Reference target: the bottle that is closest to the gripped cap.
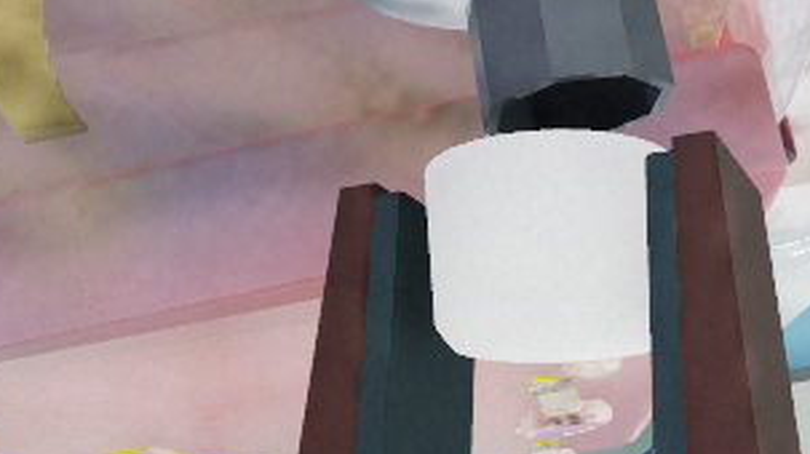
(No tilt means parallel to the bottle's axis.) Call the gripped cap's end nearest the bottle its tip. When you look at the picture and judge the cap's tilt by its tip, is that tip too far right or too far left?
The tip is too far right.
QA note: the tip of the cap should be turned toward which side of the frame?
Left
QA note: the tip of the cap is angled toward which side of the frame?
Right
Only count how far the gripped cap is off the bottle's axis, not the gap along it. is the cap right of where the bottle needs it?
no
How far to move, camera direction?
4.9 mm away from the camera.
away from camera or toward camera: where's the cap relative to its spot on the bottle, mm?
toward camera, 4.9 mm
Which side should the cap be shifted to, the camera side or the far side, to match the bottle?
The far side, 4.9 mm.
